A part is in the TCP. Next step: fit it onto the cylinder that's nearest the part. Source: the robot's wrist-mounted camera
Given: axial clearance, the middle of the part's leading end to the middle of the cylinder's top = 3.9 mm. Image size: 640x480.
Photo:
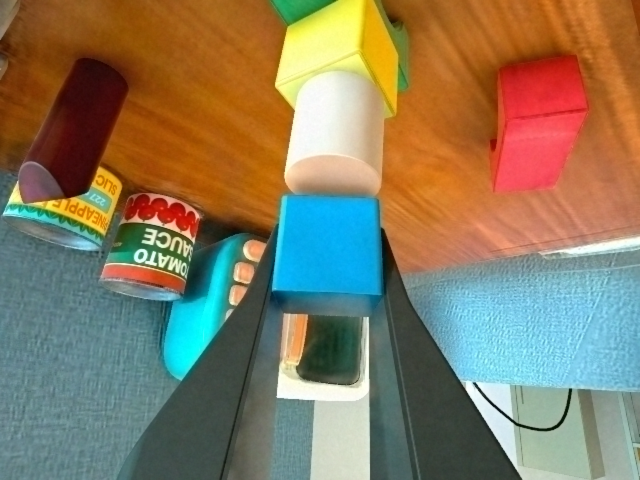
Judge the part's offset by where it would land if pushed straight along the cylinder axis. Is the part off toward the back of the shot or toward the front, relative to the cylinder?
Toward the back

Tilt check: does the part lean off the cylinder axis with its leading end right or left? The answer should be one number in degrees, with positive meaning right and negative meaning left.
-3

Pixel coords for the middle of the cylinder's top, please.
[332, 184]

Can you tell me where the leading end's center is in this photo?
[329, 218]

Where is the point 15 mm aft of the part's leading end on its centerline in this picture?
[327, 261]

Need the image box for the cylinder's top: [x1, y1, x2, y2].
[284, 154, 380, 207]

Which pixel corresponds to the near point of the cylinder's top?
[335, 154]

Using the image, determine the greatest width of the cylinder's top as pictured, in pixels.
97

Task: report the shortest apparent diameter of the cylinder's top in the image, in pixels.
52

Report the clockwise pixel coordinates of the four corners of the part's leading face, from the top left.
[280, 193], [380, 197], [368, 237], [288, 234]

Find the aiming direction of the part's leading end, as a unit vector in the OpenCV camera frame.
[0.04, -0.91, 0.40]

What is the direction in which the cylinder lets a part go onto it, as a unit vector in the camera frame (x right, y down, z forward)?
[0.10, -0.92, 0.39]

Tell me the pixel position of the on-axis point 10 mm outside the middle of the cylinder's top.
[329, 214]

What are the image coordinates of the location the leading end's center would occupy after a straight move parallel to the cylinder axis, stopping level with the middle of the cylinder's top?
[330, 207]

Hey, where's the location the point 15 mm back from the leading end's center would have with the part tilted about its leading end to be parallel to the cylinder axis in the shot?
[325, 261]

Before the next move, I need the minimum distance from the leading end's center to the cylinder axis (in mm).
15
